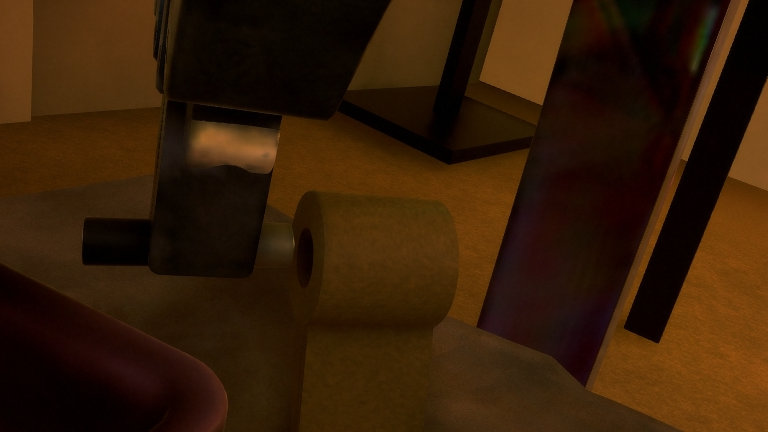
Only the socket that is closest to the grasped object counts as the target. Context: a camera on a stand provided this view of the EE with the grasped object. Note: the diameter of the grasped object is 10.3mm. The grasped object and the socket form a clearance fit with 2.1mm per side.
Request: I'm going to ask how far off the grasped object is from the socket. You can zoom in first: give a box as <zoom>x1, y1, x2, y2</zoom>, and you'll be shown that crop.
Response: <zoom>200, 170, 370, 340</zoom>
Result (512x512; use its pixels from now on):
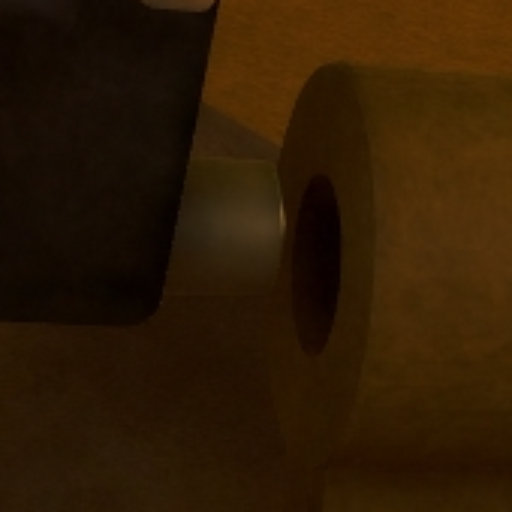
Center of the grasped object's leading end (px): [280, 228]
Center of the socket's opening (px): [315, 264]
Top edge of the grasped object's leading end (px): [282, 160]
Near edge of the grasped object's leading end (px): [297, 228]
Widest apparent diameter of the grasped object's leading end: 136 px
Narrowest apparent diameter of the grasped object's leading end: 32 px
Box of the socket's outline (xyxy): [291, 173, 341, 357]
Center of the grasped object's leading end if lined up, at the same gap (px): [267, 262]
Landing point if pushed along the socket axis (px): [329, 230]
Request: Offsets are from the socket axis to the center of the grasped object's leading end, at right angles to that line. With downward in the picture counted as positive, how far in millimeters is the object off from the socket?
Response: -2.7 mm
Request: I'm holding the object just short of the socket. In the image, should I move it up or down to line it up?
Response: down
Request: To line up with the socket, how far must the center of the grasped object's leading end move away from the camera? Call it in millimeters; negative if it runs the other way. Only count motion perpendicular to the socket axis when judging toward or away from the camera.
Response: +3.5
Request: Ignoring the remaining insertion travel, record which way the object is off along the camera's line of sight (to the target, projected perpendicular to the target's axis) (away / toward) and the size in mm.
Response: Toward, 3.5 mm
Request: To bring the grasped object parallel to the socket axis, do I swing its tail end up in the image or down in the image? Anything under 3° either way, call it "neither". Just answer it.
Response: neither
